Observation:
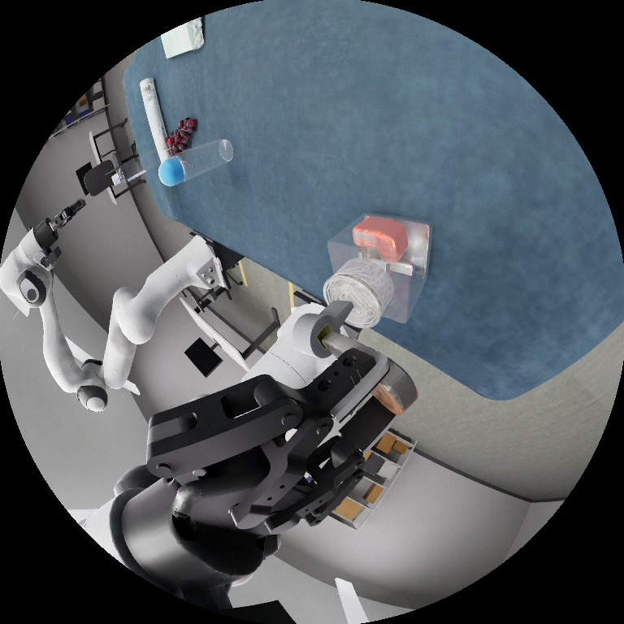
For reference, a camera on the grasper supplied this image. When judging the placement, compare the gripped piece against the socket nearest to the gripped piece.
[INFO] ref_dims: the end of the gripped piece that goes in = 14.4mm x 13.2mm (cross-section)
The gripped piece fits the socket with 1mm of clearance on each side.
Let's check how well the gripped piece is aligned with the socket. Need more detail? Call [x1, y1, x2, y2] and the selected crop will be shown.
[280, 290, 380, 390]
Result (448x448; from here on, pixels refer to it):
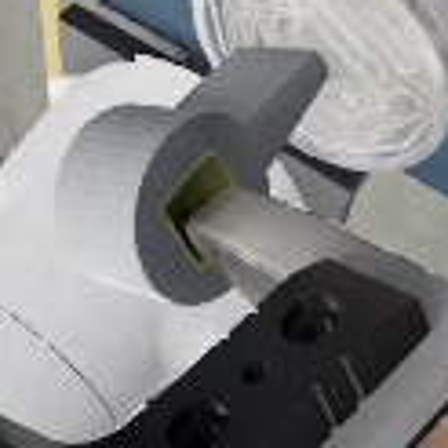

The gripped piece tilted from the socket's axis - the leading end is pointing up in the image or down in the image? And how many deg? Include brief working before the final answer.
Leading end at (212, 210)
20 mm back along its center line: (272, 258)
If it were straight, that would be at (300, 228)
The difference has a component of 34.3 px down in the image
At about 6.2 px/mm, that's 34.3 / 6.2 = 5.5 mm
Its back end leans asin(5.5 / 20) = 16° that way, so its leading end points up in the image
Final answer: Up, 16°

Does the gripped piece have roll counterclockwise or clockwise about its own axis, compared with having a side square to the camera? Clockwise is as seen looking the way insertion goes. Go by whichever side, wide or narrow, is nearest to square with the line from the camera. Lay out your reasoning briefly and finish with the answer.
Across its leading end, its midline runs from (183, 232) to (240, 189)
Square to the camera, that would run from (189, 239) to (234, 182)
So it's rolled about 18° clockwise
Final answer: Clockwise

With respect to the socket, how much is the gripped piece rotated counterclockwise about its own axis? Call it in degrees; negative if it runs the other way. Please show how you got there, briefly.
Across its leading end, its midline runs from (183, 232) to (240, 189)
Matched to the socket, that would run from (183, 232) to (240, 189)
So it's rolled about 0°
Final answer: 0

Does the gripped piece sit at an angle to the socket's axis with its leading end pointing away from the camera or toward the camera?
Away

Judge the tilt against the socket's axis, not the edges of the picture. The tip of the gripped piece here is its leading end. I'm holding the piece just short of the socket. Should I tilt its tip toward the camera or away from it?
Toward the camera.

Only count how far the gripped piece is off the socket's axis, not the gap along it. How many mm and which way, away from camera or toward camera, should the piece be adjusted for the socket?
2.4 mm away from the camera.
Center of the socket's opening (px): (206, 210)
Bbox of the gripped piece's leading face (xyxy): [181, 182, 240, 239]
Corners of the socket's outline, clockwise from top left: (212, 149), (247, 213), (201, 271), (162, 208)
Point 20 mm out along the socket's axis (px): (292, 228)
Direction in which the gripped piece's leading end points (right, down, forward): [-0.43, -0.29, 0.86]
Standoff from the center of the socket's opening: 3.4 mm
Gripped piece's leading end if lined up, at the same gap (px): (220, 213)
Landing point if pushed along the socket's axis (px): (198, 207)
